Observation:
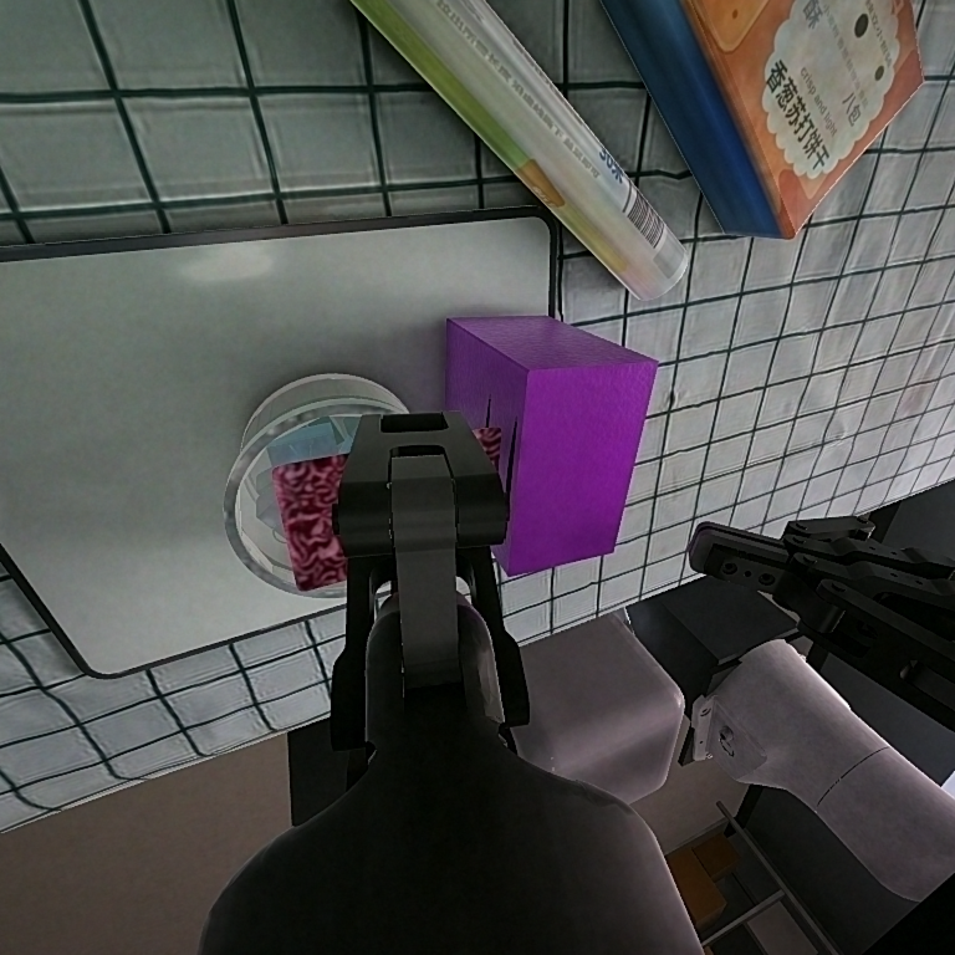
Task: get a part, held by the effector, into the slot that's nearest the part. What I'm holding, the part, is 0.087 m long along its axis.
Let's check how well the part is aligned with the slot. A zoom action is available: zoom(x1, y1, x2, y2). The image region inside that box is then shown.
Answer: zoom(170, 330, 550, 710)
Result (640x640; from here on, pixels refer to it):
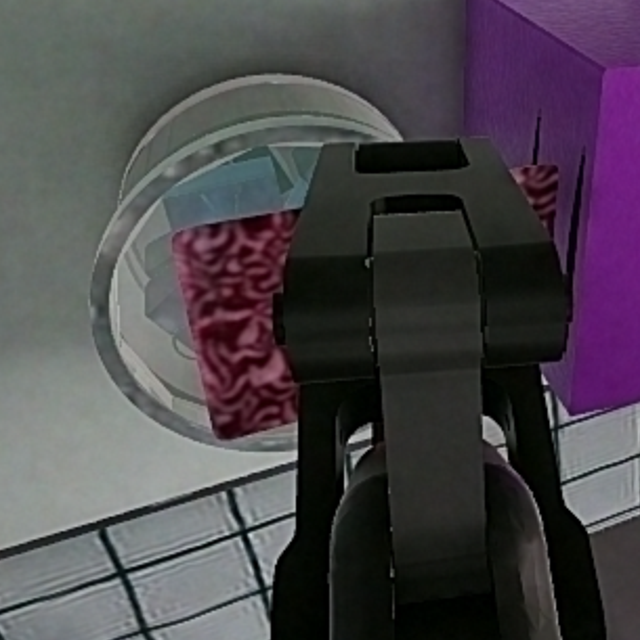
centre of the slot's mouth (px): (571, 258)
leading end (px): (553, 261)
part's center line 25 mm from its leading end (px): (461, 281)
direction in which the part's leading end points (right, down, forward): [0.91, -0.19, 0.38]
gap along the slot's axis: 5 mm
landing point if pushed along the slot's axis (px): (570, 258)
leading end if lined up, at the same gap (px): (553, 261)
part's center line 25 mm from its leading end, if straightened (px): (459, 276)
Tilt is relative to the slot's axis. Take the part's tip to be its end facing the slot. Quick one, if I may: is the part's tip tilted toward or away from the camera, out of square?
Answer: Away
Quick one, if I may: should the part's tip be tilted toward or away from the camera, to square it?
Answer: Toward
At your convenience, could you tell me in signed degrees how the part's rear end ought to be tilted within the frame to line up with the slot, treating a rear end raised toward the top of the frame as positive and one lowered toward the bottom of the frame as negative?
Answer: +3°
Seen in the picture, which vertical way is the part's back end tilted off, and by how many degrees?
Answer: Down, 3°
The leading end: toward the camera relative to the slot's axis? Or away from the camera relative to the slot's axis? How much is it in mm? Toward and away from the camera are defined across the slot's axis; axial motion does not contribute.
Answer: 0 mm
